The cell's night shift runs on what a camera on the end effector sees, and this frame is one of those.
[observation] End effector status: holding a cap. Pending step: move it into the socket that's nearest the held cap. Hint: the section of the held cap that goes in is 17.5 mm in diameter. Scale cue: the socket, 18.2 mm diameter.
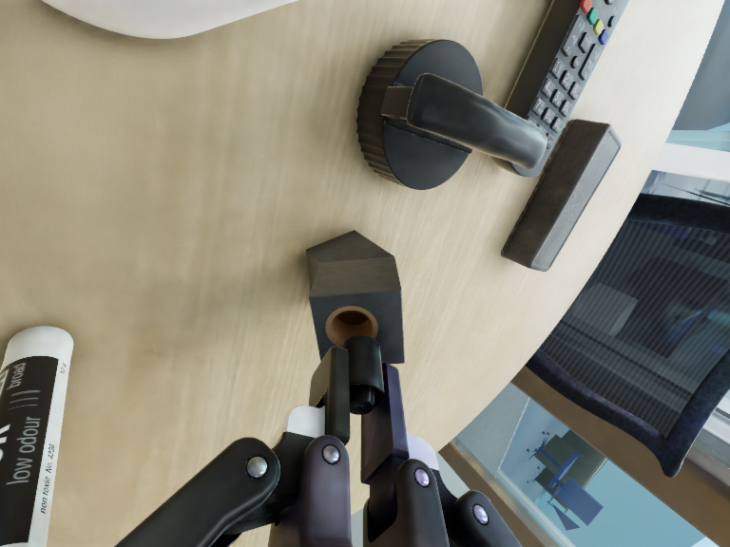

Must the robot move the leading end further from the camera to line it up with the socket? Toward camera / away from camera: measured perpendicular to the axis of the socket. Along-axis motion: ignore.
no
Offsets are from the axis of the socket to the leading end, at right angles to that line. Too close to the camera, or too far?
Too far.
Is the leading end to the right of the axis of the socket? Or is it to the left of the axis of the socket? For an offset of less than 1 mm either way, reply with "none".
right
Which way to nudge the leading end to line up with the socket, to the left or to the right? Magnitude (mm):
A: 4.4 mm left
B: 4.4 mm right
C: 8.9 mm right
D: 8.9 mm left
A
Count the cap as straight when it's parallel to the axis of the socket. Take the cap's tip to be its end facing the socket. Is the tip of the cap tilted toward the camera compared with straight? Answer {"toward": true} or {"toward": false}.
{"toward": true}
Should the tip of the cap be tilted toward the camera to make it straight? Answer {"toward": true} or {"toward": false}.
{"toward": false}
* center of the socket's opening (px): (351, 328)
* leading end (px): (361, 347)
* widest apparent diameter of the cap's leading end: 37 px
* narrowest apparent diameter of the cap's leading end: 24 px
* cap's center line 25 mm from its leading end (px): (359, 402)
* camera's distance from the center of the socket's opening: 14.0 cm
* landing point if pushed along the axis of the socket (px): (361, 339)
